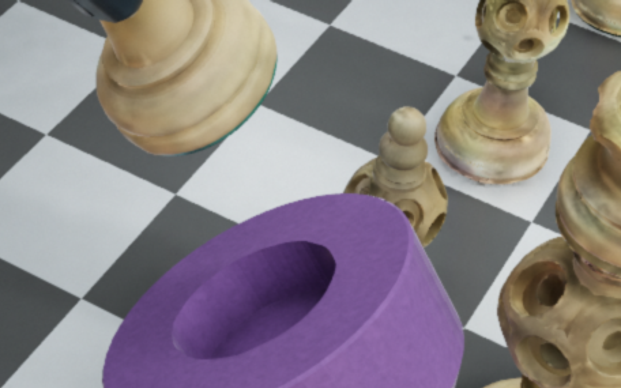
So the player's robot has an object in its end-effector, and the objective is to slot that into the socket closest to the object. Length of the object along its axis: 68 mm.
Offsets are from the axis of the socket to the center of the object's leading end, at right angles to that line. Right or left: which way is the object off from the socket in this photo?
It's off to the right.
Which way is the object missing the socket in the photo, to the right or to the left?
It's missing it to the right.
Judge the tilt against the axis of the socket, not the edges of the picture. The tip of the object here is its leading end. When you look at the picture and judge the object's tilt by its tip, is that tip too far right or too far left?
The tip is too far right.
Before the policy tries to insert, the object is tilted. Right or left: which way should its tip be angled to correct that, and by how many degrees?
Left, 10 degrees
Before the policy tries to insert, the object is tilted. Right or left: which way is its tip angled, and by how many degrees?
Right, 10 degrees
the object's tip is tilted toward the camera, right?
no
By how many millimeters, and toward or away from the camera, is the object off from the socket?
2 mm away from the camera.
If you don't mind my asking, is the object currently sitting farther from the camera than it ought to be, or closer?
farther
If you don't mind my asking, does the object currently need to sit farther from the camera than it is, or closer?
closer
